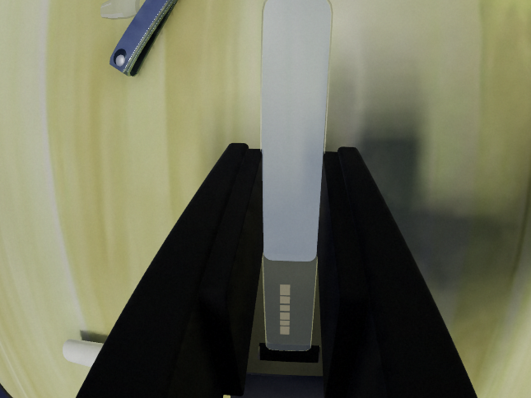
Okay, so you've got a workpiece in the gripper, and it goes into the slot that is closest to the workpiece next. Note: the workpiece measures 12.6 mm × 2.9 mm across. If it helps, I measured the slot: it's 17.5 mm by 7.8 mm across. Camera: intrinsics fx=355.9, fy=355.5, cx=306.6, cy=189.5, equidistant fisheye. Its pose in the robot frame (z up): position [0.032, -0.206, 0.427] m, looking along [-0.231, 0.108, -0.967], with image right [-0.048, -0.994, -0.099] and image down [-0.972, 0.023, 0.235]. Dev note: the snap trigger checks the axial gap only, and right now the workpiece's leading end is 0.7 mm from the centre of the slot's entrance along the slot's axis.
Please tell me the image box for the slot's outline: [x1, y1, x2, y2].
[256, 342, 320, 362]
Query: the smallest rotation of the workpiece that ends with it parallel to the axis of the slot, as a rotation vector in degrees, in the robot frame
[1, 11, 1]
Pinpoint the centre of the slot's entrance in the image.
(289, 352)
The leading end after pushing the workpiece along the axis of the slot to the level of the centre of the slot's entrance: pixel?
(288, 349)
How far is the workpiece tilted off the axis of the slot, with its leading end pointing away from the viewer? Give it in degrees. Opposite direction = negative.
+10.9
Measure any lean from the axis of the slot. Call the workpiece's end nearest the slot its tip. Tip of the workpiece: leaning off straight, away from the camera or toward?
Away
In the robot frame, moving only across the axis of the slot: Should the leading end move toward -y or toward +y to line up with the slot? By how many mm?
0 mm
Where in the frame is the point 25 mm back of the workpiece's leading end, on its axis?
(289, 281)
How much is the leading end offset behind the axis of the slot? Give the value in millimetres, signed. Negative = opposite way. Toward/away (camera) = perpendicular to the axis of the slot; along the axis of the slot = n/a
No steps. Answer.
+2
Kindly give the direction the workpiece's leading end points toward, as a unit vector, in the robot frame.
[-0.98, 0.11, -0.19]
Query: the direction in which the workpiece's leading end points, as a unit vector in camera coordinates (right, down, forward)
[-0.04, 0.91, 0.42]
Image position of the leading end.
(288, 347)
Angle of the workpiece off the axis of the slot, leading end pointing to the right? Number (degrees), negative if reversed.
+0.8
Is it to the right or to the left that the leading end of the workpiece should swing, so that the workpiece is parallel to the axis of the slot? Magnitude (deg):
0.8° left
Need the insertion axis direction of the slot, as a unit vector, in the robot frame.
[-0.99, 0.10, 0.00]
